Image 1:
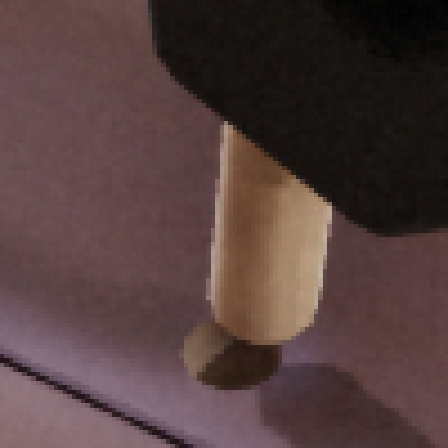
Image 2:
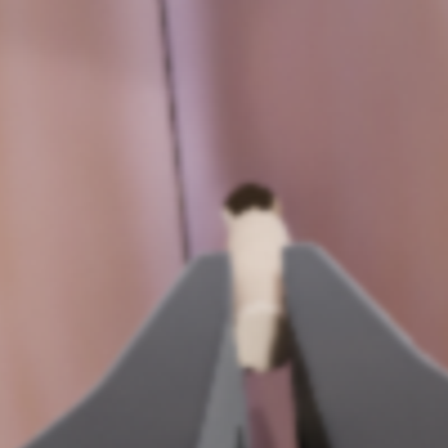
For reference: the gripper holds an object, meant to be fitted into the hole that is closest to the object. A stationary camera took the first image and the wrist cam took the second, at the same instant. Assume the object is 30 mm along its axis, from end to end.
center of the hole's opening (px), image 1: [232, 351]
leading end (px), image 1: [262, 308]
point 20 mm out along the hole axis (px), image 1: [222, 80]
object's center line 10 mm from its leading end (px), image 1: [276, 185]
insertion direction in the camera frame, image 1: [0.08, 0.67, 0.74]
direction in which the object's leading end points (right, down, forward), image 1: [0.00, 0.61, 0.80]
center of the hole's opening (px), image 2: [251, 211]
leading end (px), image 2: [257, 236]
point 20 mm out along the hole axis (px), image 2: [256, 243]
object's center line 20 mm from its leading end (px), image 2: [260, 300]
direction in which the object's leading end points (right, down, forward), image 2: [0.01, -0.23, 0.97]
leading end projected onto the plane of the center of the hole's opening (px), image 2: [256, 229]
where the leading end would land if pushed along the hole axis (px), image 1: [263, 360]
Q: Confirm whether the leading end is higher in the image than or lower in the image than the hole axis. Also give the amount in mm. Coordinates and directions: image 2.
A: 1.7 mm lower
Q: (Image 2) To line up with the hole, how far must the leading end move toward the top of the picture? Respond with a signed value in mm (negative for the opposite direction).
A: 1.7
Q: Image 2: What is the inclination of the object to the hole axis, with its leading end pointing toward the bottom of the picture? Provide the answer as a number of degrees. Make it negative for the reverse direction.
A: -7
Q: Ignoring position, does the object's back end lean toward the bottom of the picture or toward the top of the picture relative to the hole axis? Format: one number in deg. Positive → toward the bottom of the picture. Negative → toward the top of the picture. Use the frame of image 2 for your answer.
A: 7
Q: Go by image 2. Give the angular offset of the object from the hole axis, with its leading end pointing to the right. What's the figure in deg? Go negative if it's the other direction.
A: 1
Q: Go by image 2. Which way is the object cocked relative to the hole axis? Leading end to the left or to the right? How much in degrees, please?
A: 1 degree right
